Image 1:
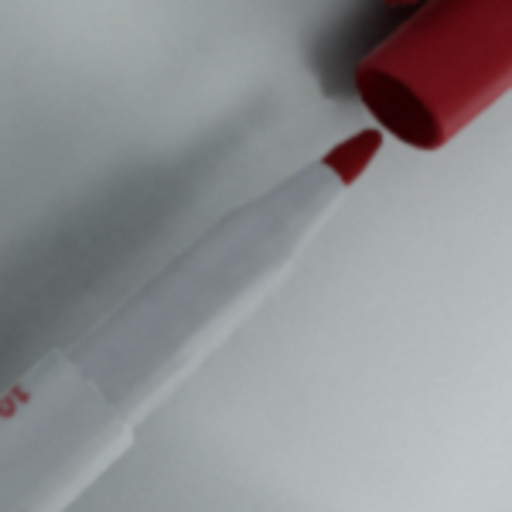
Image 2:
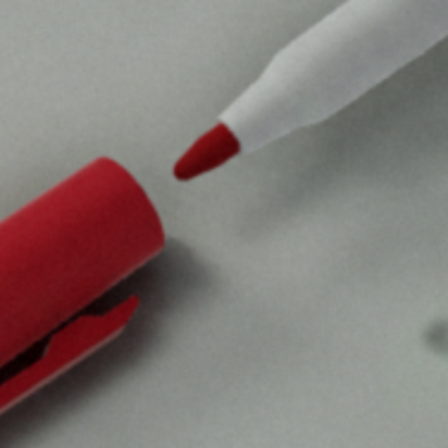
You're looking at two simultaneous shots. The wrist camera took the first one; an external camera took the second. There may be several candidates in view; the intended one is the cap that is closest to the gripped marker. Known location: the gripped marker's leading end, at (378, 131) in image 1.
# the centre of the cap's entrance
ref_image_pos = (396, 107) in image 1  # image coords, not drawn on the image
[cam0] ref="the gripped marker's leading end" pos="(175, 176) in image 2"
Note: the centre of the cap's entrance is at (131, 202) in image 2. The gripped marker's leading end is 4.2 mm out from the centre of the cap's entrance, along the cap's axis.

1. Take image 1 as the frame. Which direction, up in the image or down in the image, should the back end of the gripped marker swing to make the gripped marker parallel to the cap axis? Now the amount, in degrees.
up, 2°

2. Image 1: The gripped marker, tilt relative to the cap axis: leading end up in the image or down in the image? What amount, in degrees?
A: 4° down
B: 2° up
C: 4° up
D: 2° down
B

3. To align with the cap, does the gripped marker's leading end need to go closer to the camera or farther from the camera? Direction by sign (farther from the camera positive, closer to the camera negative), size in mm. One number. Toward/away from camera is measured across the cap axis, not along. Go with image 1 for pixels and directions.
+2.9

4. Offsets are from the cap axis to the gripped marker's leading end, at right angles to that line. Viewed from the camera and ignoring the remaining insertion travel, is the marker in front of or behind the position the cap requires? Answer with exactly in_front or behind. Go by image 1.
in_front

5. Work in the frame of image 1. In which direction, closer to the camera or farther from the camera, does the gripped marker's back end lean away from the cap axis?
closer

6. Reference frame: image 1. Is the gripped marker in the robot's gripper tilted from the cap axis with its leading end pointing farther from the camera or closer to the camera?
farther
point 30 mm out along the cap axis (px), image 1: (159, 311)
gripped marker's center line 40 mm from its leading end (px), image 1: (51, 432)
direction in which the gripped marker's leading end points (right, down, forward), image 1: [0.75, -0.63, 0.19]
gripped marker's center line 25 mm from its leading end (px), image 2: (375, 33)
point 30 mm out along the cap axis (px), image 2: (369, 39)
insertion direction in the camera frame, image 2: [-0.79, 0.55, -0.27]
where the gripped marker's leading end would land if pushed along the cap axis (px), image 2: (141, 199)
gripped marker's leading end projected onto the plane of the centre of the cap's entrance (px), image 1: (411, 103)

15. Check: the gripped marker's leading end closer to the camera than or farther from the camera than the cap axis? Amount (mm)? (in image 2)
closer, 2.9 mm

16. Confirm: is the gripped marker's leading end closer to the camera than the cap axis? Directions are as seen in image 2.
yes
